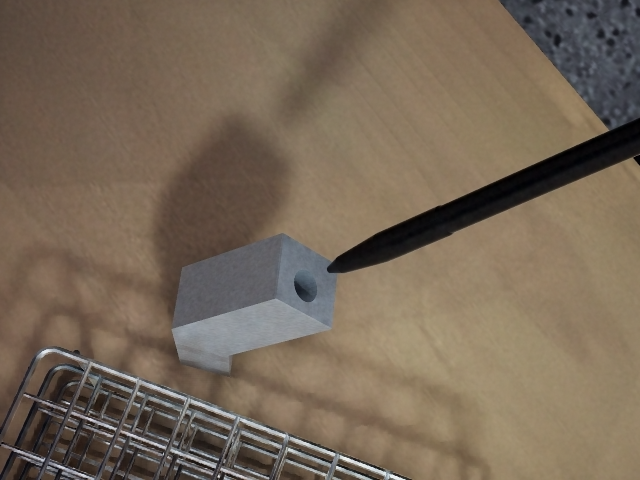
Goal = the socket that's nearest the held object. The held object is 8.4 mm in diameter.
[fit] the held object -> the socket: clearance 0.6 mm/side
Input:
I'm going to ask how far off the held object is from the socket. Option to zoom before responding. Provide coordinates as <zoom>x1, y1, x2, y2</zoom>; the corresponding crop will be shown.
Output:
<zoom>280, 180, 460, 360</zoom>
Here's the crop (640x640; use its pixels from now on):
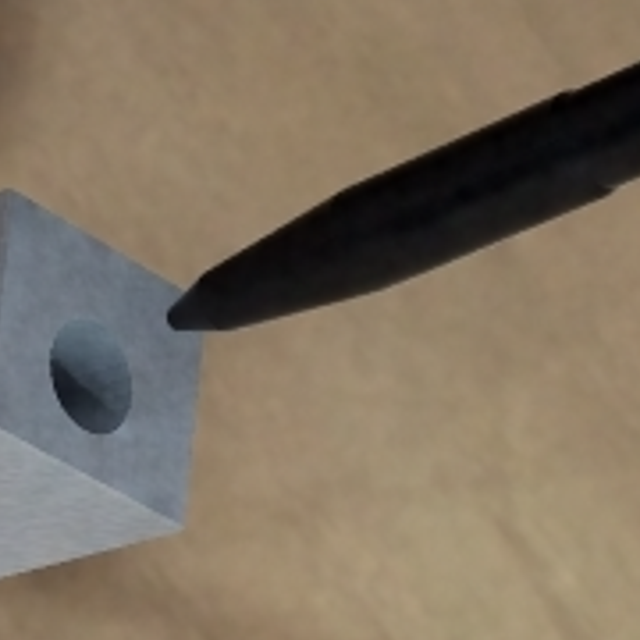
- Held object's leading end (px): [172, 321]
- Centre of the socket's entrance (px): [91, 376]
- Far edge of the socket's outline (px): [128, 365]
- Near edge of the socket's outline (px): [53, 387]
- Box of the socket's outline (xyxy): [49, 318, 132, 435]
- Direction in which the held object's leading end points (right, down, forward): [-0.72, 0.33, 0.61]
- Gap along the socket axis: 9.7 mm
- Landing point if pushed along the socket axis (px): [82, 348]
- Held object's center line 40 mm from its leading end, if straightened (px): [589, 194]
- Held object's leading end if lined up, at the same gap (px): [182, 349]

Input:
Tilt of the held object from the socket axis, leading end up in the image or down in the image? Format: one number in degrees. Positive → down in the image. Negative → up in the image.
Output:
5
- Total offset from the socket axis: 2.4 mm
